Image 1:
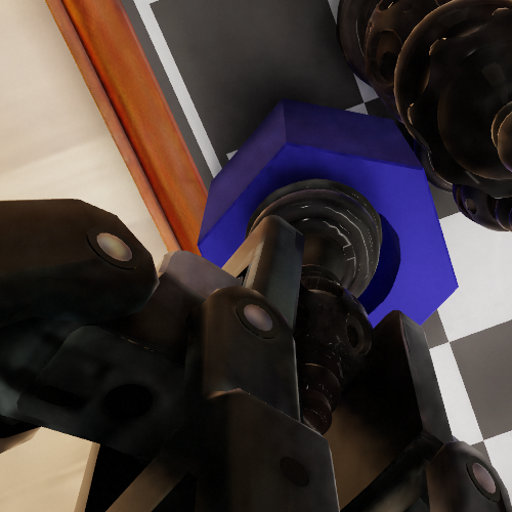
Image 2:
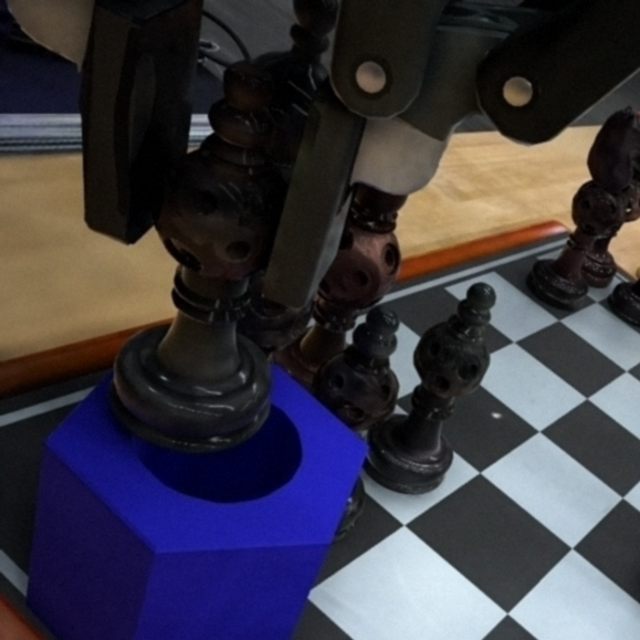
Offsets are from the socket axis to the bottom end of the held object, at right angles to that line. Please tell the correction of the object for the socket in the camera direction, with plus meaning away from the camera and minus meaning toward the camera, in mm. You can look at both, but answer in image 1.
+8 mm

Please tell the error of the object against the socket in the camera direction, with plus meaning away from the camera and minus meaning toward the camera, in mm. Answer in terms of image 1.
-8 mm

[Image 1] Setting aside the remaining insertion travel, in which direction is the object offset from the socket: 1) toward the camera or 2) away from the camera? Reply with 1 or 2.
1

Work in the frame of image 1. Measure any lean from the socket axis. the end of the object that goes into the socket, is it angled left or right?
right

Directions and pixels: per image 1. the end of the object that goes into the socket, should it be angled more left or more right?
left

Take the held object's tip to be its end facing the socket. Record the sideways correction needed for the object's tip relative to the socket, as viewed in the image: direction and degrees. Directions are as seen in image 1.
Left, 4°

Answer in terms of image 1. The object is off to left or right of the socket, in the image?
Left

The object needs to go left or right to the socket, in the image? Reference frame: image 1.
Right
